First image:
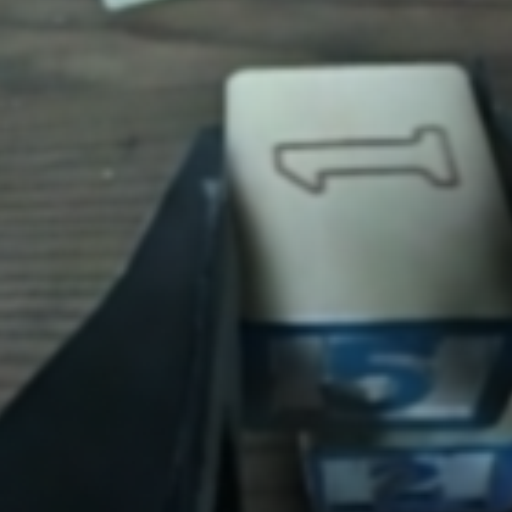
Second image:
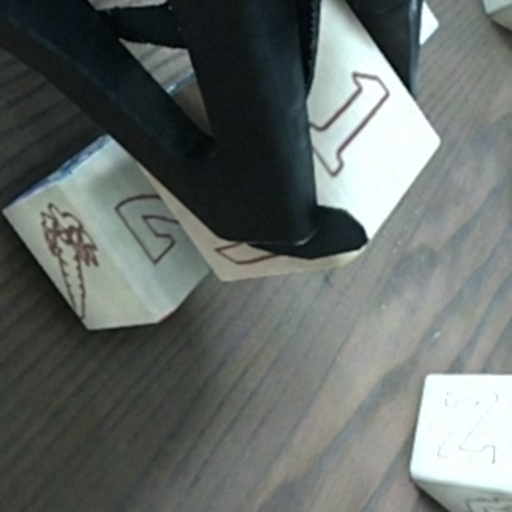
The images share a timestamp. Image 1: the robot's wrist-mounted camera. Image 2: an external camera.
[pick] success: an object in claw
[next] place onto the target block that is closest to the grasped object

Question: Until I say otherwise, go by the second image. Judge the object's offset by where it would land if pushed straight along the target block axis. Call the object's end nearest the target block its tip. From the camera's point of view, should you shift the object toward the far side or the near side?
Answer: The near side
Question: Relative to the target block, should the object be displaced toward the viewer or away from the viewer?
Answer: Toward the viewer
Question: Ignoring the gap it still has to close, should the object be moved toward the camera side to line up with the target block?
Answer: Yes
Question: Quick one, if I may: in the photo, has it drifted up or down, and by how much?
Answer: Up, 3.6 mm
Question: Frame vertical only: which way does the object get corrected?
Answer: Toward the bottom
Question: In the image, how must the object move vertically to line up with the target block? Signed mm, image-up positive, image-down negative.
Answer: -3.6 mm
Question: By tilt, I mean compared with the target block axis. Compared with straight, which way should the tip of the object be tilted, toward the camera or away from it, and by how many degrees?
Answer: Toward the camera, 4°
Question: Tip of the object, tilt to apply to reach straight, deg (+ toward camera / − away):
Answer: 4°
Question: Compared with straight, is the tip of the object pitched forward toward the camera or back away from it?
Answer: The tip is pitched back away from the camera.
